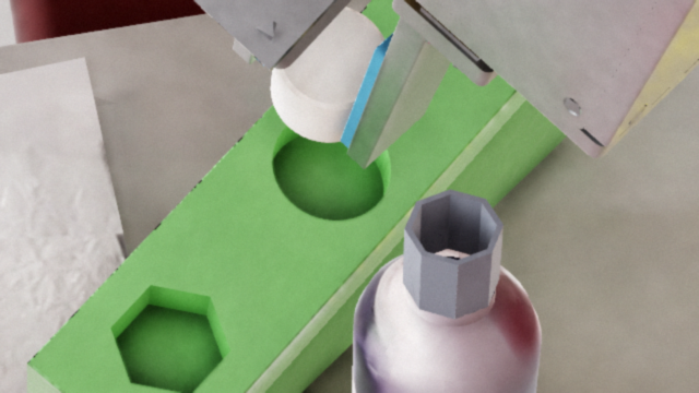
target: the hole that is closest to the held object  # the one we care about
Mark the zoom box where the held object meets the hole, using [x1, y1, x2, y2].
[110, 0, 420, 310]
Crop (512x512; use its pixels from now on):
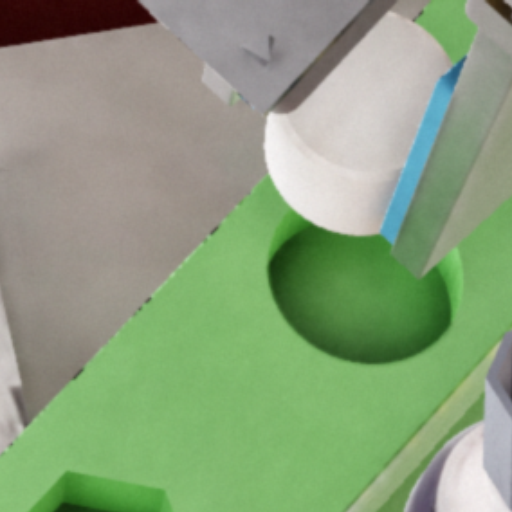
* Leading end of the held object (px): (355, 150)
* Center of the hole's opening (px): (365, 272)
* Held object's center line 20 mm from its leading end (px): (365, 99)
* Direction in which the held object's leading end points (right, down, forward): [-0.08, 0.32, 0.94]
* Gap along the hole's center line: 32.1 mm
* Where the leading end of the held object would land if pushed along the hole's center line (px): (332, 237)
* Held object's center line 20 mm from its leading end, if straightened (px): (370, 91)

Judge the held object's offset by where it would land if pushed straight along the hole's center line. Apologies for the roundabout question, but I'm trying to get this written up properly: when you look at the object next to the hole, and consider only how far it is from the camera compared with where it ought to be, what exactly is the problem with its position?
It's too far from the camera

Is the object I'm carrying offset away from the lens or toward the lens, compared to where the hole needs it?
It's offset away from the lens.

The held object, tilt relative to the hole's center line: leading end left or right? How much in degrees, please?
Right, 1°

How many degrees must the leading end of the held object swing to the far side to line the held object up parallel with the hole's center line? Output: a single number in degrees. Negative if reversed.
-4

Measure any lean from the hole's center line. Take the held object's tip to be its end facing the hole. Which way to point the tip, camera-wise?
Toward the camera.
